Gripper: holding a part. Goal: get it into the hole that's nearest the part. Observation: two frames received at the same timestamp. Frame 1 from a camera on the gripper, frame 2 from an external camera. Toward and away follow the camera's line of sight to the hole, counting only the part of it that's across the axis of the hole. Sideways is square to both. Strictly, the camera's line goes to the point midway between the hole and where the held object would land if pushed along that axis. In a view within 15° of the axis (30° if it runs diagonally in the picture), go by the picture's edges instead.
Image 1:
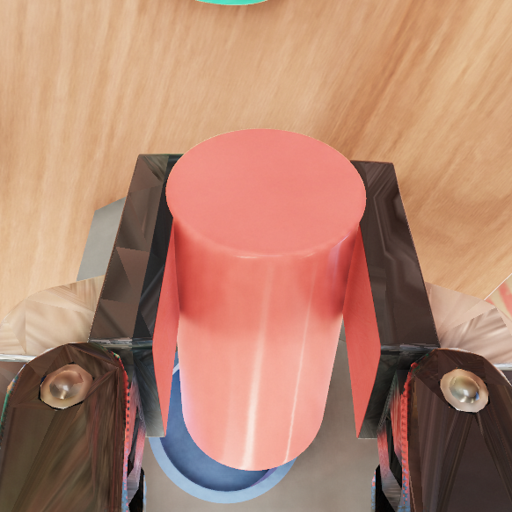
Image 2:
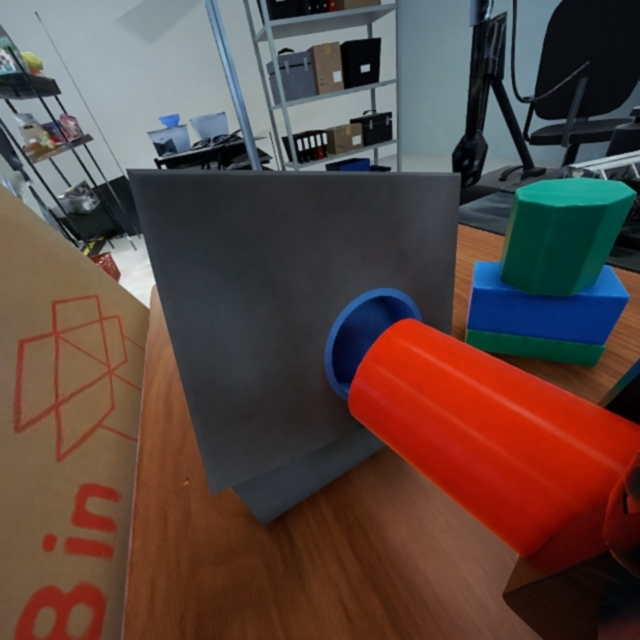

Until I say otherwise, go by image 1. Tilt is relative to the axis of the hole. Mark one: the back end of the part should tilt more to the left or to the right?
right
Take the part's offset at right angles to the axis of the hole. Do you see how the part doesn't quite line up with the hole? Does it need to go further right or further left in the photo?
It needs to go further left.
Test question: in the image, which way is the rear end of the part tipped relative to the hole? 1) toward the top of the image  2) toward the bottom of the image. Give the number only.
1
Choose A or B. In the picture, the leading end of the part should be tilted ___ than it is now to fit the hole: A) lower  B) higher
B
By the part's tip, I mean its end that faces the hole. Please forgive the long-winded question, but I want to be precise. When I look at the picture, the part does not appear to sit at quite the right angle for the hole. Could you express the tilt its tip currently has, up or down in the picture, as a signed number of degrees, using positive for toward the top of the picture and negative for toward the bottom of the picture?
-19.3°
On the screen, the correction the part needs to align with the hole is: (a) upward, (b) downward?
(b) downward
